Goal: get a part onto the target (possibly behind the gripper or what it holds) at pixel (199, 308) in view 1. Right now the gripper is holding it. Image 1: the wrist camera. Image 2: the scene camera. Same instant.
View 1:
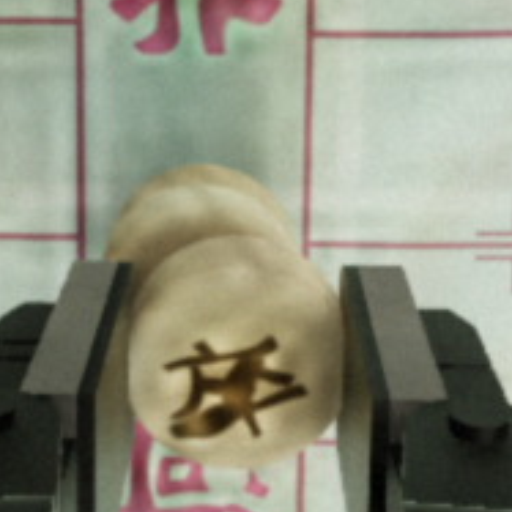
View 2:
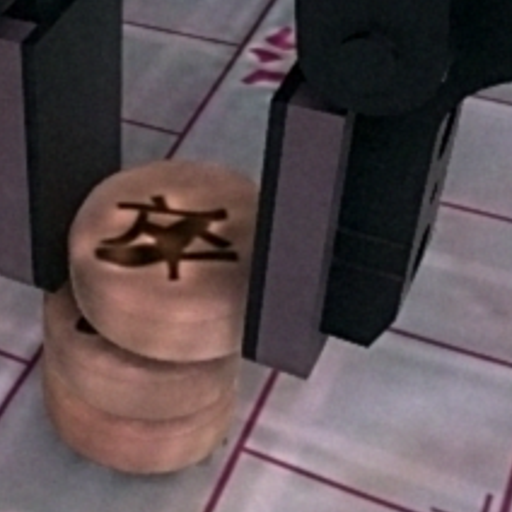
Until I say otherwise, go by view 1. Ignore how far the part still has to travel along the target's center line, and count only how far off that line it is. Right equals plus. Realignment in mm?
-4.5 mm
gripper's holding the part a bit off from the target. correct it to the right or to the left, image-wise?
to the left
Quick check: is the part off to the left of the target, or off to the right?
It's off to the right.
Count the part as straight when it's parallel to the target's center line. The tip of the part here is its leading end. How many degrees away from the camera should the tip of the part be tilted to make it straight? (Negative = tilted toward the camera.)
5.2°
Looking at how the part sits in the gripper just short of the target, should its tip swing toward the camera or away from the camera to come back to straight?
Its tip should swing 5.2° away from the camera.
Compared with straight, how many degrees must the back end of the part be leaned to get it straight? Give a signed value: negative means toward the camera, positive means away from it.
-5.2°
